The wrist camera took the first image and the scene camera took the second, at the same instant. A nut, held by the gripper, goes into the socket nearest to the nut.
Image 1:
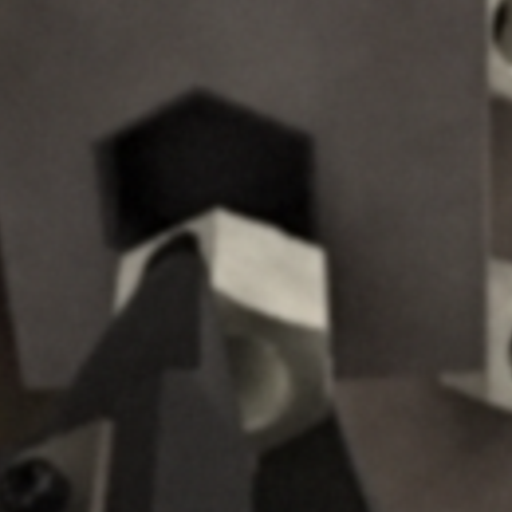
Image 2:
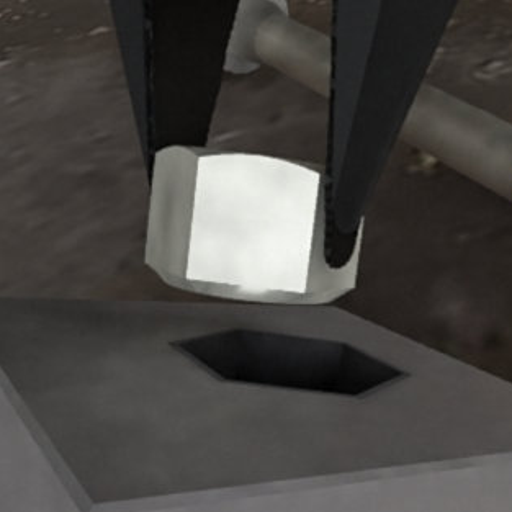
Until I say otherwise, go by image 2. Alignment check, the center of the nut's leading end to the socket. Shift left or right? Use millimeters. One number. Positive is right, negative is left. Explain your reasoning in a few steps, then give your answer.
Leading end at (249, 288), socket at (292, 359)
Gap along the axis ≈ 5.5 mm
Pushed straight in, it lands at (242, 338)
Its miss has a component of 51.9 px left
Scale that way ≈ 9.48 px/mm
Offset = 51.9 / 9.48 = 5.5 mm
Final answer: 5.5

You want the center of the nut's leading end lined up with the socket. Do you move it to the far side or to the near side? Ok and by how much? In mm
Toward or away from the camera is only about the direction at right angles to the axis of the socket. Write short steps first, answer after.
Image 2: leading end at (249, 288), socket at (292, 359)
Image 1: leading end at (227, 289), socket at (207, 192)
Let g be the gap along the axis, d the offset away from image 2's camera, and s the offset to the right in image 2
s ≈ -5.5 mm
In image 2 it looks 6.9 mm out along the axis: 0.97 g + 0.25 d + 0.01 s = 6.9
In image 1 it looks 9.7 mm out along the axis: 0.56 g + 0.77 d - 0.31 s = 9.7
Solving: g = 5.5 mm, d = 6.4 mm
Final answer: Near side, 6.4 mm

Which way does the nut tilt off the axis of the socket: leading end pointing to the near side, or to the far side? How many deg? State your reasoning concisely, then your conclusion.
If it were straight, the nut would be seen about 80° from end-on
It's seen about 83° from end-on
Its tail end leans 83 - 80 = 3° to the far side, so its leading end points to the near side
Final answer: Near side, 3°
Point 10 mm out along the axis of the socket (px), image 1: (202, 249)
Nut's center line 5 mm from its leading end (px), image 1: (225, 322)
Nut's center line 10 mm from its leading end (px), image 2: (260, 196)
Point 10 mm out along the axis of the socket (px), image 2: (306, 263)
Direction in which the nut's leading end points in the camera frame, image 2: [-0.13, 0.98, 0.12]
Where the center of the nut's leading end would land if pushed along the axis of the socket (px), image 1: (228, 257)

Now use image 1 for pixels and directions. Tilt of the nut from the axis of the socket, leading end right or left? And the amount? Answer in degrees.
0°
